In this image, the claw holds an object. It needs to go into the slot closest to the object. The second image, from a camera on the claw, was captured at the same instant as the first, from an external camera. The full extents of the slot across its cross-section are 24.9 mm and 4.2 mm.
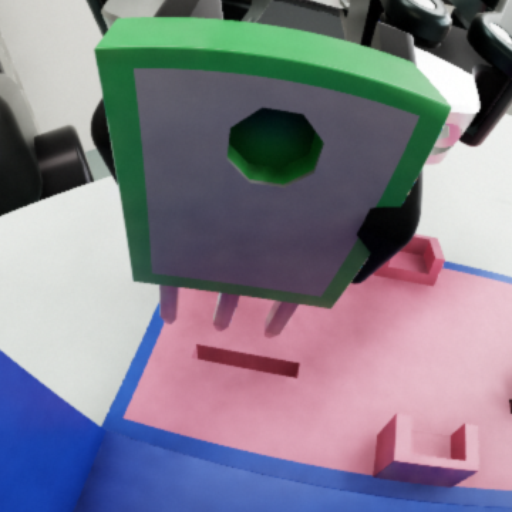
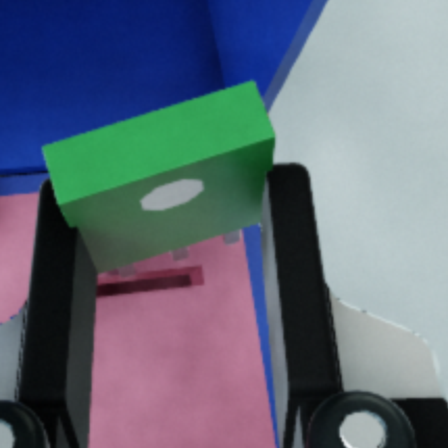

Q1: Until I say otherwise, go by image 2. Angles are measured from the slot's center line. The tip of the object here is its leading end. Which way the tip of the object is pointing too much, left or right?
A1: It points too much to the right.
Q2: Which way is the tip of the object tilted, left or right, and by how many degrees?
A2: Right, 13 degrees
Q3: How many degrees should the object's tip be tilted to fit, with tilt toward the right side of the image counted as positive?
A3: -13°
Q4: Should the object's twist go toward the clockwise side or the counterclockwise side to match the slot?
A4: clockwise
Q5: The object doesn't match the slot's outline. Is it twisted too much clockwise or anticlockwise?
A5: anticlockwise
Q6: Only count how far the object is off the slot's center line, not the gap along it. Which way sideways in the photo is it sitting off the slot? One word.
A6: right
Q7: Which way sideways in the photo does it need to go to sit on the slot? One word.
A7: left
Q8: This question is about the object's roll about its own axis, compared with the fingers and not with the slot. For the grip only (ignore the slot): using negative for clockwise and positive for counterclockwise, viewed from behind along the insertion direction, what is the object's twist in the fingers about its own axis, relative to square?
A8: 16°
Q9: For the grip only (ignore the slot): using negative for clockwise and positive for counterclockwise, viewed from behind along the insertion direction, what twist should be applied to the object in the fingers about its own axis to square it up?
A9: -16°
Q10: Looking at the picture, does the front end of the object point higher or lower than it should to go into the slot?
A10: lower
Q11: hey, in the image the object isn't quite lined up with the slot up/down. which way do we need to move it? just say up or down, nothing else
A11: down
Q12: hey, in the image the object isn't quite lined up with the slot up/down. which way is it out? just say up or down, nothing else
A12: up
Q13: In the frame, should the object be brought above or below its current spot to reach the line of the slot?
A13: Below
